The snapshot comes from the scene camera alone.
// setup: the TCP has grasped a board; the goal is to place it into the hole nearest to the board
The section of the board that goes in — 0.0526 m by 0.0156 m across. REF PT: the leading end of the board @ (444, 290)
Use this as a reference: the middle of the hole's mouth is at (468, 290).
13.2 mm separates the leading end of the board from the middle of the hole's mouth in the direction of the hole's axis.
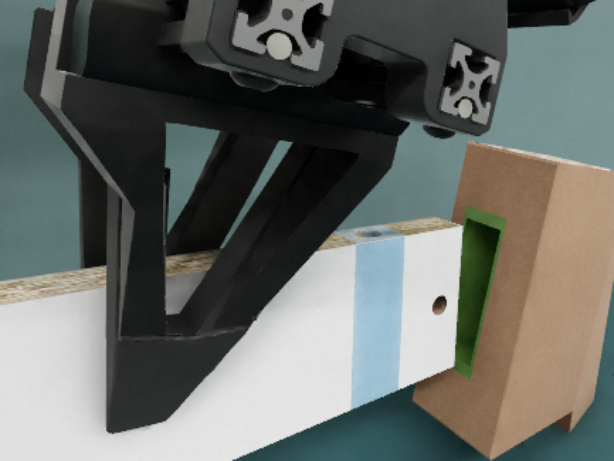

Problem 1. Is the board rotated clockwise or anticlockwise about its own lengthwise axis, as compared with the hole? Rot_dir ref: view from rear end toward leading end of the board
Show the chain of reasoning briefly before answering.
Across its leading end, its midline runs from (440, 357) to (448, 221)
Matched to the hole, that would run from (436, 355) to (451, 222)
So it's rolled about 4° anticlockwise
=> anticlockwise
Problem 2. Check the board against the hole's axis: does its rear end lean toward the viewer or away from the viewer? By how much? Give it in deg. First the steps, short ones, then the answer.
If it were straight, the board would be seen about 42° from end-on
It's seen about 51° from end-on
Its rear end leans 51 - 42 = 9° away from the viewer, so its leading end points toward the viewer
=> 9 degrees away
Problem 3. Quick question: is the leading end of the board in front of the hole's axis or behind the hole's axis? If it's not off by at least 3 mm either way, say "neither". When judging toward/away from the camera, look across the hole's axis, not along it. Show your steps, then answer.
Leading end at (444, 290), hole at (468, 290)
Gap along the axis ≈ 13.2 mm
Pushed straight in, it lands at (466, 286)
Its miss has a component of 1.0 px away from the viewer
Scale that way ≈ 1.98 px/mm
Offset = 1.0 / 1.98 = 0.5 mm
=> neither
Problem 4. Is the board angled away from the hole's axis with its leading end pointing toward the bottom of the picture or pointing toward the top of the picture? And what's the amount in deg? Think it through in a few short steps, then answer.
Leading end at (444, 290)
50 mm back along its center line: (320, 325)
If it were straight, that would be at (331, 308)
The difference has a component of 14.8 px toward the bottom of the picture
At about 3.46 px/mm, that's 14.8 / 3.46 = 4.3 mm
Its rear end leans asin(4.3 / 50) = 5° that way, so its leading end points toward the top of the picture
=> 5 degrees up
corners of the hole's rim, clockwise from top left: (467, 217), (500, 230), (470, 366), (438, 346)
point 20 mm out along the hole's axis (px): (433, 297)
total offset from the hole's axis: 1.7 mm
